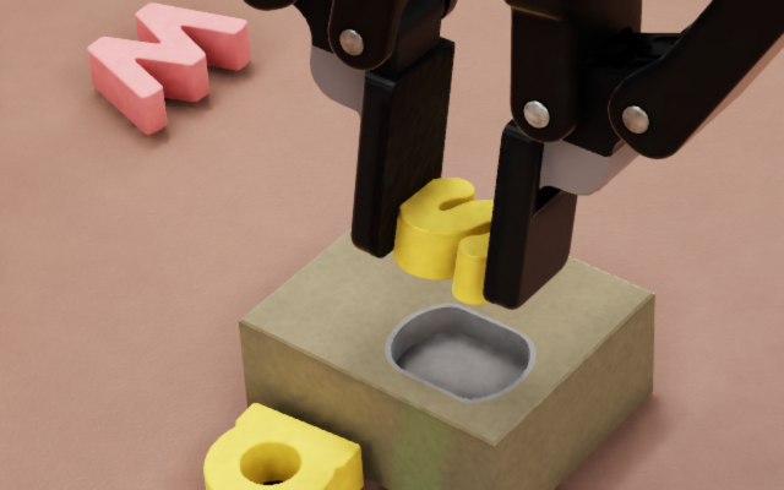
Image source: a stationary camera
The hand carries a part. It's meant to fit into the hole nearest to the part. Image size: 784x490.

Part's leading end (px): [459, 264]
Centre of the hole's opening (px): [460, 351]
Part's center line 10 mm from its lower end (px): [466, 219]
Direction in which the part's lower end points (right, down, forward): [-0.11, 0.81, 0.57]
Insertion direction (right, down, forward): [0.04, 0.78, 0.63]
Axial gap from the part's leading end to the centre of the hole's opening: 2.26 cm
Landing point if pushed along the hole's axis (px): [463, 356]
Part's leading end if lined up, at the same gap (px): [456, 259]

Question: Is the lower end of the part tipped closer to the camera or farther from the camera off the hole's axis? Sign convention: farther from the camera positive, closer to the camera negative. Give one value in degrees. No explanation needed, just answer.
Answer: -4

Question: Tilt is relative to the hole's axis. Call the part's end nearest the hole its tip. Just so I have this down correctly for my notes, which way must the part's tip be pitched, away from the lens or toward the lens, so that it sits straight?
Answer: Away

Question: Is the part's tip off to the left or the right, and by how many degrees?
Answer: The left, 9°

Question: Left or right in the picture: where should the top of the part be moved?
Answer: Left

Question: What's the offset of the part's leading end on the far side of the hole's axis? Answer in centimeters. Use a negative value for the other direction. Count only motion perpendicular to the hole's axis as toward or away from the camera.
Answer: -0.14

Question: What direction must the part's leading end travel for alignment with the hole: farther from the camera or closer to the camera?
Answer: Farther
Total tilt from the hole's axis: 10°
